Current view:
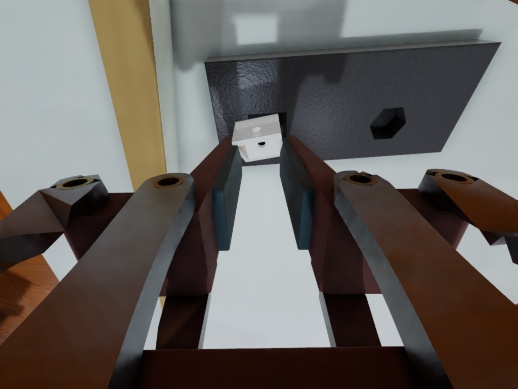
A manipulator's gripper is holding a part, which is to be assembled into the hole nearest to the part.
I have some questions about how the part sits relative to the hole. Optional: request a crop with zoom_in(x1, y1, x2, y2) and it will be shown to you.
zoom_in(180, 40, 300, 160)
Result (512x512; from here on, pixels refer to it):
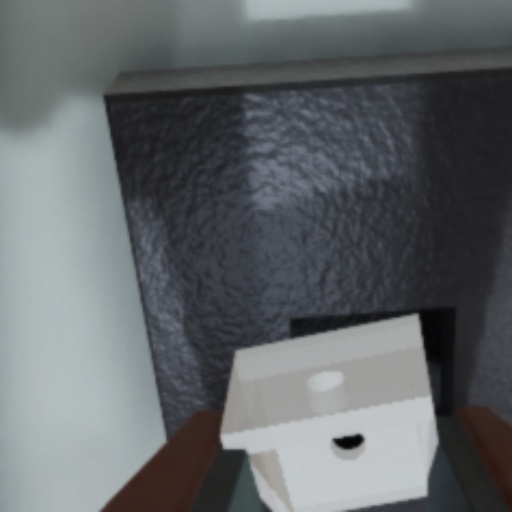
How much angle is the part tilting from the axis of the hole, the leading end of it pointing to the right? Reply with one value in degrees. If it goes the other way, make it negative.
3
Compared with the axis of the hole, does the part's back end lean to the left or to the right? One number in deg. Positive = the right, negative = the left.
-3
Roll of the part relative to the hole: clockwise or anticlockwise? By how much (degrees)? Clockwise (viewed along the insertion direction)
9° anticlockwise
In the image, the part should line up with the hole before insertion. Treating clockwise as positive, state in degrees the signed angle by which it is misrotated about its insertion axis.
-9°
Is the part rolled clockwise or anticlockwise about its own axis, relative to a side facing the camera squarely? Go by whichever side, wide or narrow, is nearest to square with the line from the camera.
anticlockwise
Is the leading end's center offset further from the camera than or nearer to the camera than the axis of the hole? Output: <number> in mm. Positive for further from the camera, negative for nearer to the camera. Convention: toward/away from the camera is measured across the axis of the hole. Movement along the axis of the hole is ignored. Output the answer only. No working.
-5
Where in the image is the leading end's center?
(344, 419)
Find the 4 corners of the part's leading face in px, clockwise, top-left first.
(235, 350), (418, 313), (443, 481), (282, 510)
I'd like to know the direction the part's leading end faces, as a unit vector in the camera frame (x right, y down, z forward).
[0.00, -0.67, 0.74]
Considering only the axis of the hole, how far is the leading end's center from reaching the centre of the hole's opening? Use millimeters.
17 mm
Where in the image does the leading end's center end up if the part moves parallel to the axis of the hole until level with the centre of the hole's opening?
(337, 364)
